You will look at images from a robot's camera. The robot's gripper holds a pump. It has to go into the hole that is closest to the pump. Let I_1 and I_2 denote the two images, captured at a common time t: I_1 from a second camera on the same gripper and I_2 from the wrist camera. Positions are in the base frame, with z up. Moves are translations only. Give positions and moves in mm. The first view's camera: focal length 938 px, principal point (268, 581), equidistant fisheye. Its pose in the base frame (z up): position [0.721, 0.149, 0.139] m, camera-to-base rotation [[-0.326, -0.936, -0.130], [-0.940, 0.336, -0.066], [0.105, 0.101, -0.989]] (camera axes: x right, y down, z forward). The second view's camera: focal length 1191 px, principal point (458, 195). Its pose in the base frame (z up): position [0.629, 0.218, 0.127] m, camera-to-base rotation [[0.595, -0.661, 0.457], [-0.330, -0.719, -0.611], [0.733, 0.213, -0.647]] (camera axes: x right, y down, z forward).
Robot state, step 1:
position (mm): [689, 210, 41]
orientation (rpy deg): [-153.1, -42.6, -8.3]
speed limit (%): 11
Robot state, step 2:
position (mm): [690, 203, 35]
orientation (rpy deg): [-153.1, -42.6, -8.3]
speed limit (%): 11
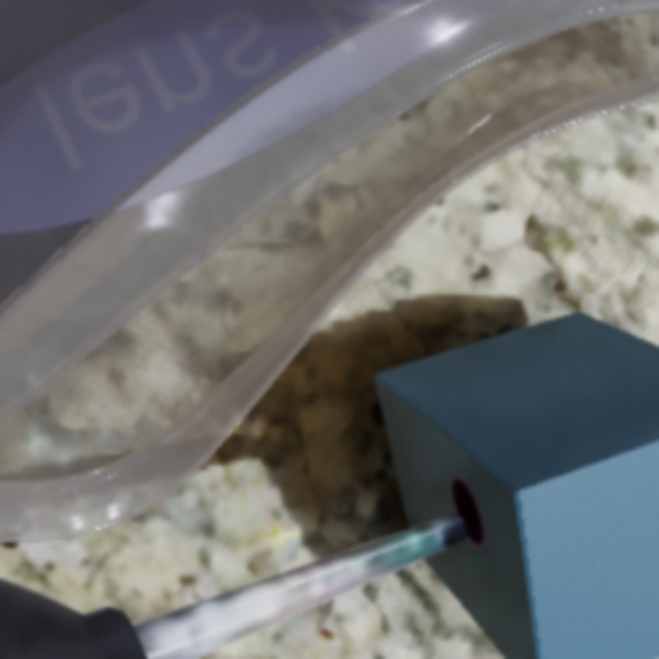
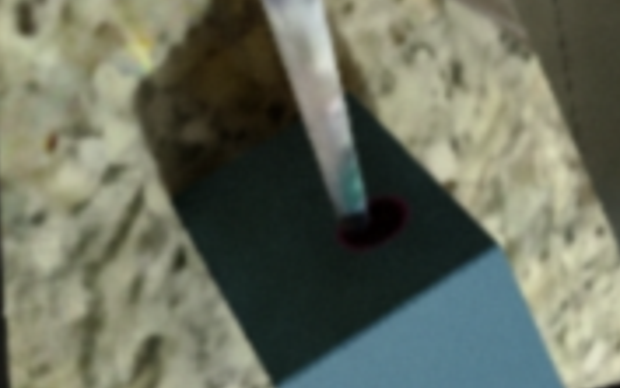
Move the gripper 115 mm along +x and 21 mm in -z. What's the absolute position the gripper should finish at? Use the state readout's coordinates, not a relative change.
[805, 203, 14]
